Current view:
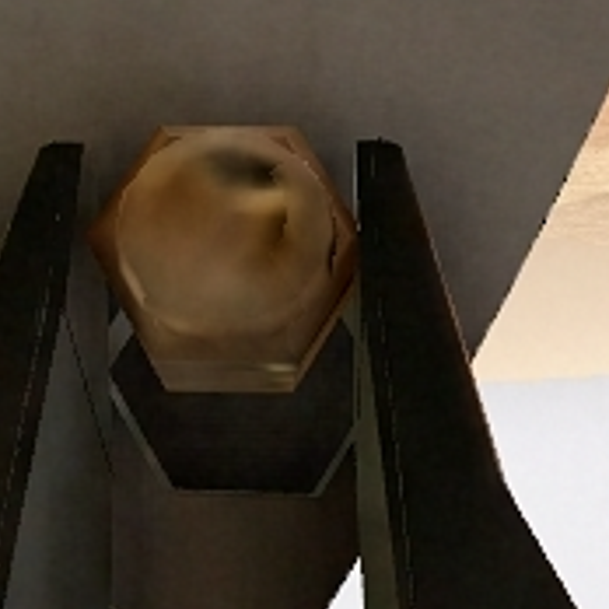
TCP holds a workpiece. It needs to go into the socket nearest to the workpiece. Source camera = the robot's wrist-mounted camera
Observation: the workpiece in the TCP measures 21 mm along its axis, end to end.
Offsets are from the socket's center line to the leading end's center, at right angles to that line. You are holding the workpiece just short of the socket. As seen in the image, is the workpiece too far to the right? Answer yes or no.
No

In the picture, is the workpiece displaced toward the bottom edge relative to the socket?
No

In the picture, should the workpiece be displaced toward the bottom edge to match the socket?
Yes

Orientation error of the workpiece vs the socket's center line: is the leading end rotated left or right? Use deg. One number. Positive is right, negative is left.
1

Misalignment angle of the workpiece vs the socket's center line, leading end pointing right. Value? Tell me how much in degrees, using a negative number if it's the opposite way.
1

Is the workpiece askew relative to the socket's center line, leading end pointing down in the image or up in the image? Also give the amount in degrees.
4 degrees down

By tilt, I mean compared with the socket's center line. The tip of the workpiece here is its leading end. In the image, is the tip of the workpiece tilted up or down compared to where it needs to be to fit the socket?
down

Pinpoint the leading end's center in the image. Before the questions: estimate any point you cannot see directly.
(232, 291)

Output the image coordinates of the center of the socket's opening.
(242, 364)

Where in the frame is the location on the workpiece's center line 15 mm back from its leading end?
(224, 238)

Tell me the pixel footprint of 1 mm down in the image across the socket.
11.7

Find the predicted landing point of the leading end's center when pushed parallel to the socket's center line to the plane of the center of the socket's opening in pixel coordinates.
(233, 303)

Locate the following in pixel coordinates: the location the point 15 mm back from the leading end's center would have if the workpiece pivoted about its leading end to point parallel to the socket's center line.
(229, 254)

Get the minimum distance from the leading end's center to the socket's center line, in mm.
5.3
